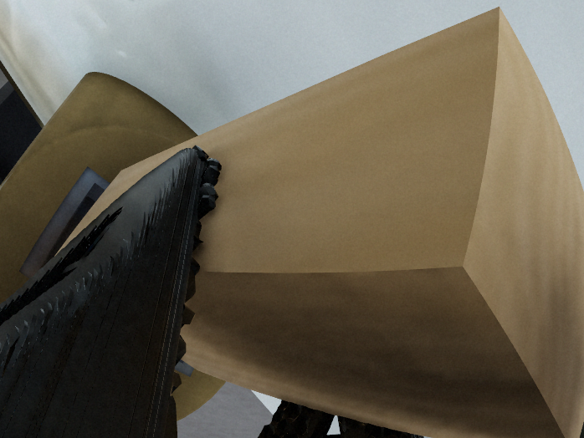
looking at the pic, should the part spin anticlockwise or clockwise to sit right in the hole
anticlockwise
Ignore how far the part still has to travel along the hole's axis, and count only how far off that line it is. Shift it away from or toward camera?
Away
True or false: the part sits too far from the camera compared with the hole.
False
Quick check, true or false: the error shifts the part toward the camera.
True
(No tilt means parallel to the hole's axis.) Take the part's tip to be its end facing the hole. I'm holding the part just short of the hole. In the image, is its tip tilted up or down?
Up
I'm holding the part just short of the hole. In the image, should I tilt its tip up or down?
Down
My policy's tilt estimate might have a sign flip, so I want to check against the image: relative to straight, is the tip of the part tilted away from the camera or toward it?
The tip is tilted away from the camera.
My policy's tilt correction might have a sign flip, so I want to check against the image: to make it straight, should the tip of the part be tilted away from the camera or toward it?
The tip should be tilted toward the camera.
